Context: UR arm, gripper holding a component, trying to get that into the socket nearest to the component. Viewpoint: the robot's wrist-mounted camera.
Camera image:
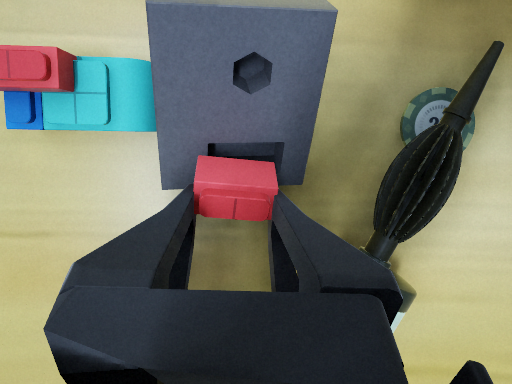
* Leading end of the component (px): [234, 174]
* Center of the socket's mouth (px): [245, 159]
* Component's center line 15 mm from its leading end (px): [234, 195]
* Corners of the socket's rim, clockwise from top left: [207, 143], [284, 141], [280, 173], [207, 175]
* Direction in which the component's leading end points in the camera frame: [-0.04, -0.57, 0.82]
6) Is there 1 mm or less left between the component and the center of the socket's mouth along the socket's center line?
No
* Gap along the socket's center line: 5.8 mm
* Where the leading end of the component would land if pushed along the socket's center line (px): [233, 166]
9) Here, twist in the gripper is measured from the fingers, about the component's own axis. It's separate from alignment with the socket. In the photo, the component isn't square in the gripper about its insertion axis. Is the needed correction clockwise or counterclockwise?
Counterclockwise
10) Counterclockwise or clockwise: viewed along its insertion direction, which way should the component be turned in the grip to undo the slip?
It should be turned counterclockwise in the grip.
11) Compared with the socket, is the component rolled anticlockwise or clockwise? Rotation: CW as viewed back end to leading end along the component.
Clockwise
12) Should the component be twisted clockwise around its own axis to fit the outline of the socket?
No
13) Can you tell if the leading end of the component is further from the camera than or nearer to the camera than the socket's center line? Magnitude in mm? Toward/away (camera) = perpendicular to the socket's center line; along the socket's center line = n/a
Further, 2.5 mm
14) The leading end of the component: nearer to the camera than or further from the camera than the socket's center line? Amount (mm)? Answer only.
Further, 2.5 mm
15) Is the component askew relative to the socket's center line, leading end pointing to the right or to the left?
Right
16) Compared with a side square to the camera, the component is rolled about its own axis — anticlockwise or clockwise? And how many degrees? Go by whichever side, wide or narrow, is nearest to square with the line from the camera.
Clockwise, 6 deg
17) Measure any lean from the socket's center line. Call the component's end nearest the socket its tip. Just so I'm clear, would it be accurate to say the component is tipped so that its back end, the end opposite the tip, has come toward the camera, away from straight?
Yes
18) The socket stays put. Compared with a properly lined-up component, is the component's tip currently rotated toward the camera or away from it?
The tip is rotated 6° away from the camera.
